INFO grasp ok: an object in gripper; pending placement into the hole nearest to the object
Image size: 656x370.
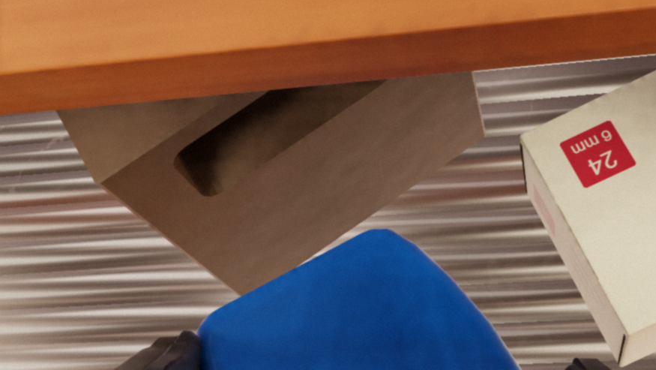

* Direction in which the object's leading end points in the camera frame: [-0.51, -0.72, 0.47]
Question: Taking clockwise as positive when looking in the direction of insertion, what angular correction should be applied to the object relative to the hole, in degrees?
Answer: -13°
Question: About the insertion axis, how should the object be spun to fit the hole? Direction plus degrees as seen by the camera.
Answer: CCW 13°
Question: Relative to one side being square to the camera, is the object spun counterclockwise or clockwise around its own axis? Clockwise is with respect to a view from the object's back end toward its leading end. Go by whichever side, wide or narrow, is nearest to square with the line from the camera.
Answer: Clockwise
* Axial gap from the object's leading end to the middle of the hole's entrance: 34.1 mm
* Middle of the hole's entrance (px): (288, 114)
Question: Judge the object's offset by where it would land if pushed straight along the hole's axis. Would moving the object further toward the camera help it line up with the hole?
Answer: No
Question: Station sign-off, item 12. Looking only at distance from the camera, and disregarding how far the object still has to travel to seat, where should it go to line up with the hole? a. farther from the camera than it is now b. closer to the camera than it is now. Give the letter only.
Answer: a
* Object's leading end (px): (295, 287)
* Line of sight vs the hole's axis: 59°
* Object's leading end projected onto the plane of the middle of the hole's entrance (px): (205, 145)
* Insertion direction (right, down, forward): [-0.54, -0.72, 0.44]
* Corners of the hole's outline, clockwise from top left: (166, 159), (376, 19), (396, 75), (208, 201)
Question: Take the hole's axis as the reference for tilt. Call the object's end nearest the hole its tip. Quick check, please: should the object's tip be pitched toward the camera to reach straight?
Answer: Yes
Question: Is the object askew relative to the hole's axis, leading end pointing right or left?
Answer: Right
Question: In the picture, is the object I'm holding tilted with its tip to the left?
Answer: No
